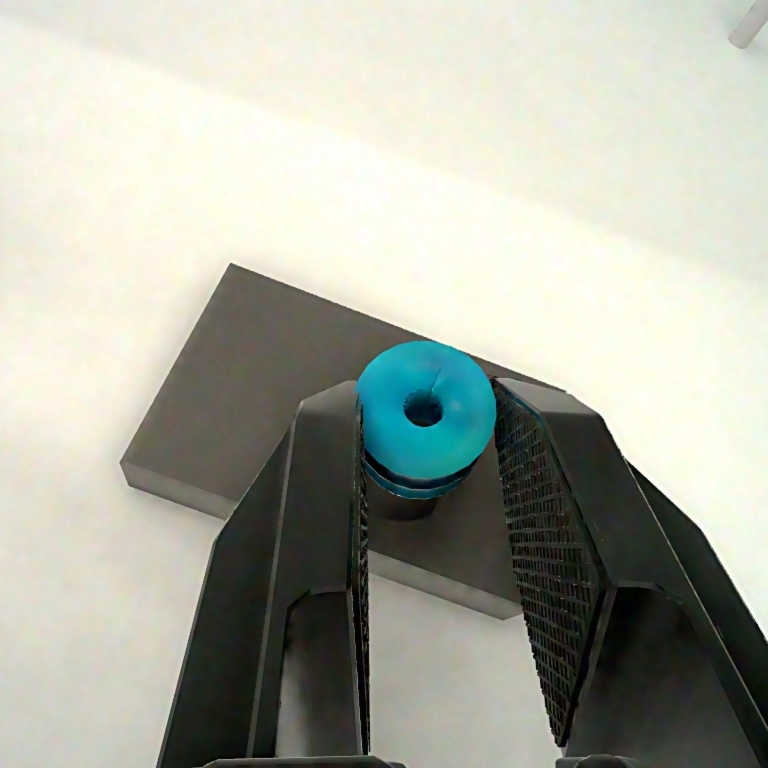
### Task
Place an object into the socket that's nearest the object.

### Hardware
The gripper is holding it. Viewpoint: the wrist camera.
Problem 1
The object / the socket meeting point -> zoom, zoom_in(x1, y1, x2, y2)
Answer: zoom_in(270, 360, 510, 600)
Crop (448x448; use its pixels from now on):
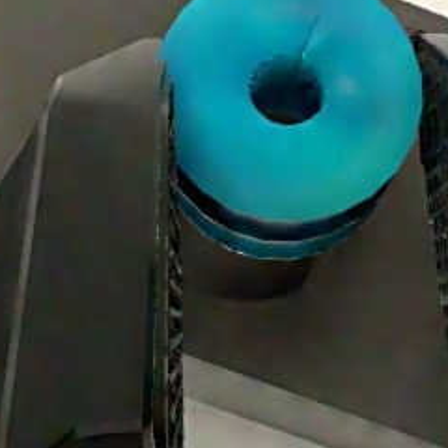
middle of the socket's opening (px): (242,194)
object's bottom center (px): (276,144)
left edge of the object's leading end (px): (160,141)
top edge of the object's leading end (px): (274,36)
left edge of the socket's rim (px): (134,185)
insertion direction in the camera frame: [-0.22, 0.45, 0.86]
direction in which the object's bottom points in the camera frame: [0.00, 0.35, 0.94]
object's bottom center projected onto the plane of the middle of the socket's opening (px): (242,194)

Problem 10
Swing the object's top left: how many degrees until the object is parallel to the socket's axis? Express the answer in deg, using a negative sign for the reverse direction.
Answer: -12

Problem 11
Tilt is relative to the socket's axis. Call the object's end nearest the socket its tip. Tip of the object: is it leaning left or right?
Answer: Right.

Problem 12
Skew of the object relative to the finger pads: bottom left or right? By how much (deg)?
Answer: right, 1°

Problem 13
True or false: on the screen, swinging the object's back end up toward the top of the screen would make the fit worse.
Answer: False

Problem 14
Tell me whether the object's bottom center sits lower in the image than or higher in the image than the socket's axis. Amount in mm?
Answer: 0 mm
